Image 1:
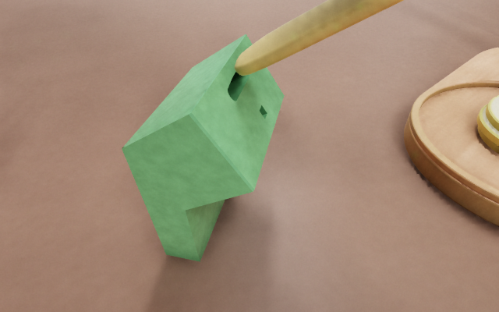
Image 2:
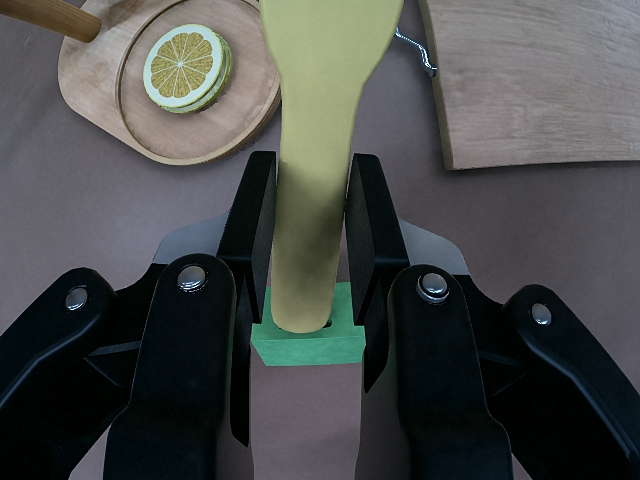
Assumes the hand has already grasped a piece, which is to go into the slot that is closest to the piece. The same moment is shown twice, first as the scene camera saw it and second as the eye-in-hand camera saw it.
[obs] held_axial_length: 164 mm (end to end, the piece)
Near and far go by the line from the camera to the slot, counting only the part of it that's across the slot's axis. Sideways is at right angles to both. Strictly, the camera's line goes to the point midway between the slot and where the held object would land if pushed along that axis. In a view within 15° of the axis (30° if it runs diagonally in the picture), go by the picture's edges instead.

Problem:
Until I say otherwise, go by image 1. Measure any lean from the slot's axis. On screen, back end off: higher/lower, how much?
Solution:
Lower, 1.7°

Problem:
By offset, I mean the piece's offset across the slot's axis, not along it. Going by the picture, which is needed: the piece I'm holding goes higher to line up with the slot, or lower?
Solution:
lower

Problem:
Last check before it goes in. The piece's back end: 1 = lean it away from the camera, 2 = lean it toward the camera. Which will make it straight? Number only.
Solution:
1
